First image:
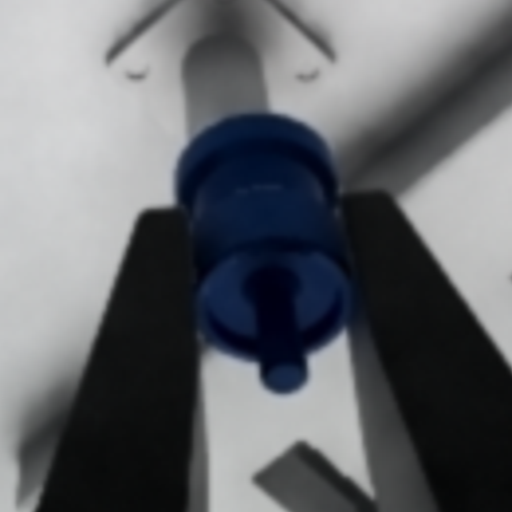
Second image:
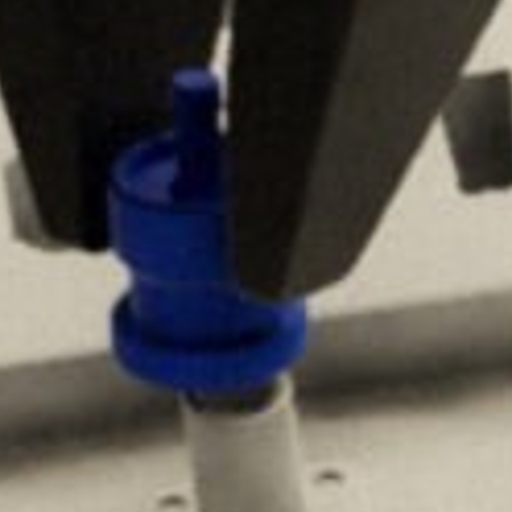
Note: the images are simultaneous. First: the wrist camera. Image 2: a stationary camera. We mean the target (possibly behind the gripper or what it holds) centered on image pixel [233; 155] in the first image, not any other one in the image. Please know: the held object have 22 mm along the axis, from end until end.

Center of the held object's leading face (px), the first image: (254, 174)
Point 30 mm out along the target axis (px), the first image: (265, 400)
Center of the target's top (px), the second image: (235, 387)
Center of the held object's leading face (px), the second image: (211, 345)
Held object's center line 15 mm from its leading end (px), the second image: (200, 167)
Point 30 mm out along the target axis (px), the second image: (186, 45)
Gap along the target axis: 3.4 mm
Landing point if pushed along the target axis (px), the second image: (216, 382)
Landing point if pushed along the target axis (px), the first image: (251, 152)

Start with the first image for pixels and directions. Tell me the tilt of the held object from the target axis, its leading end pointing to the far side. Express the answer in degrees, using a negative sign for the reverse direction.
-7

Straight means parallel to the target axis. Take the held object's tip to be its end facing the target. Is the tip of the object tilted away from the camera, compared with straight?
No

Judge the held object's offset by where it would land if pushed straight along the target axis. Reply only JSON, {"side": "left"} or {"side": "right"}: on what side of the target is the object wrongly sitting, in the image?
{"side": "right"}

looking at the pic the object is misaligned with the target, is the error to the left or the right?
to the right
